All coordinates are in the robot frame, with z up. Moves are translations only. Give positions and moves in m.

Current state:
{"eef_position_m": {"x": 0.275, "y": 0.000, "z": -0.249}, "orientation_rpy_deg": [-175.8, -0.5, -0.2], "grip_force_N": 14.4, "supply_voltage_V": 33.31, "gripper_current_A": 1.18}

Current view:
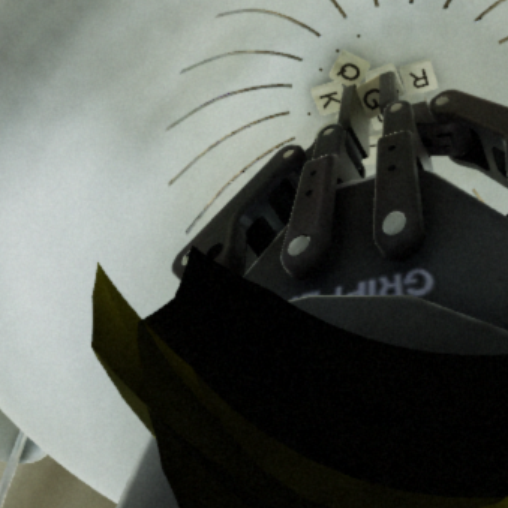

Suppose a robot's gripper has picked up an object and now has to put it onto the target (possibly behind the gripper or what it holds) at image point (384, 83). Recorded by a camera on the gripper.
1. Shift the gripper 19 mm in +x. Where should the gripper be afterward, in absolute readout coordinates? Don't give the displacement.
{"x": 0.294, "y": 0.000, "z": -0.249}
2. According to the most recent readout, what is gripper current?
1.18 A
